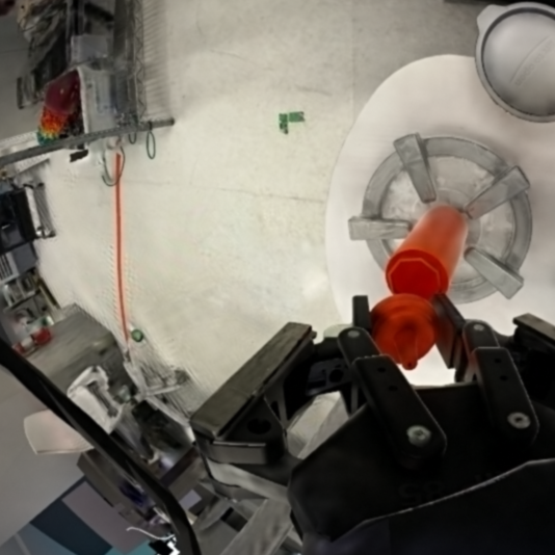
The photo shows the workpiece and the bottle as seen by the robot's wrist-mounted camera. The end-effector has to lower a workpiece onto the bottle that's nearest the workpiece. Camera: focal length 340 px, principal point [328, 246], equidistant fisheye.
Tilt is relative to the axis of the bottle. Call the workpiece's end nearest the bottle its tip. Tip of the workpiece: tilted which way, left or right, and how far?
20.2° to the left
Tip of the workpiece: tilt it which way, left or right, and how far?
20.2° to the right
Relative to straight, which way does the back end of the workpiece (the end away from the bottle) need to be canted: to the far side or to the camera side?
Far side
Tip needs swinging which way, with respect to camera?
Toward the camera.
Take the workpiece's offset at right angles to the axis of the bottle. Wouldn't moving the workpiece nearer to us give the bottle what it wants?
Yes
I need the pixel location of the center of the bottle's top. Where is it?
[414, 283]
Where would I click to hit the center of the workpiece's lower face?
[401, 326]
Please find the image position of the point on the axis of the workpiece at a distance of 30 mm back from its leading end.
[412, 362]
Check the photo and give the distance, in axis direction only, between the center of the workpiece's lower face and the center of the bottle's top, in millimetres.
22 mm
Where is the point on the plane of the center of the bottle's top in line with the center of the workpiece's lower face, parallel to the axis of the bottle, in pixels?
[413, 302]
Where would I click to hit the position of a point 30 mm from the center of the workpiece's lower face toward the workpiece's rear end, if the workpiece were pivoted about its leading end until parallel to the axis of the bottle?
[380, 367]
